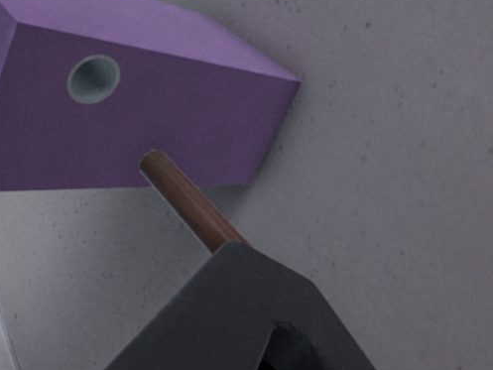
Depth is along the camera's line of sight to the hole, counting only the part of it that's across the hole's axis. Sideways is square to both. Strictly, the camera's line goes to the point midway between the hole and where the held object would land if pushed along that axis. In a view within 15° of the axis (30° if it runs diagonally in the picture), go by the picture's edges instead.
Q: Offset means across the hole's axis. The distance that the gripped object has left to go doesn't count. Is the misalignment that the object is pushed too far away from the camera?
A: Yes

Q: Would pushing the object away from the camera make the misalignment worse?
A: Yes

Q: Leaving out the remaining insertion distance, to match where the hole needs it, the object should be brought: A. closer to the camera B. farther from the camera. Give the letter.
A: A

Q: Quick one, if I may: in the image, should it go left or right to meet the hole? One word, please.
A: right

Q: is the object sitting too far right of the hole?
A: no

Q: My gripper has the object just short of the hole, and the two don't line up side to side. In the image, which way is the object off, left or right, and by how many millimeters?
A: Left, 2 mm

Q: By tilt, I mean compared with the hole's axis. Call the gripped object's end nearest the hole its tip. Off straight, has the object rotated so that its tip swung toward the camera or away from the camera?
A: Toward the camera

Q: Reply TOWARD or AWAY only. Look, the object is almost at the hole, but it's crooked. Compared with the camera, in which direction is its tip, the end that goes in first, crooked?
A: TOWARD
